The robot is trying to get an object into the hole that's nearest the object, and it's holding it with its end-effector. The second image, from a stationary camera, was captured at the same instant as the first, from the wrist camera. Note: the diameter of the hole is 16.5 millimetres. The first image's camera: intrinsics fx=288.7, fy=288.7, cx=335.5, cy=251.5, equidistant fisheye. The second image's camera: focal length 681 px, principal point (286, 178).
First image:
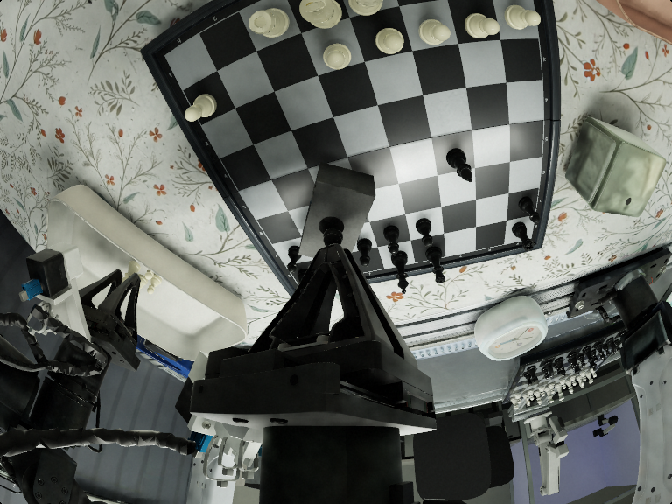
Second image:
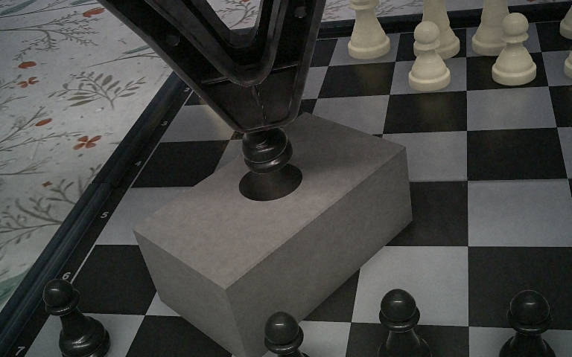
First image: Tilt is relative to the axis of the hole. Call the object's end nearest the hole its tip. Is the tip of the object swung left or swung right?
It's swung right.
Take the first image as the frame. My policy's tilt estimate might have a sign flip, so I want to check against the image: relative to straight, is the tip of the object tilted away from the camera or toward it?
The tip is tilted toward the camera.
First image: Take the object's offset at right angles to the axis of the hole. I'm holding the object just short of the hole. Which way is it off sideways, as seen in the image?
Right.
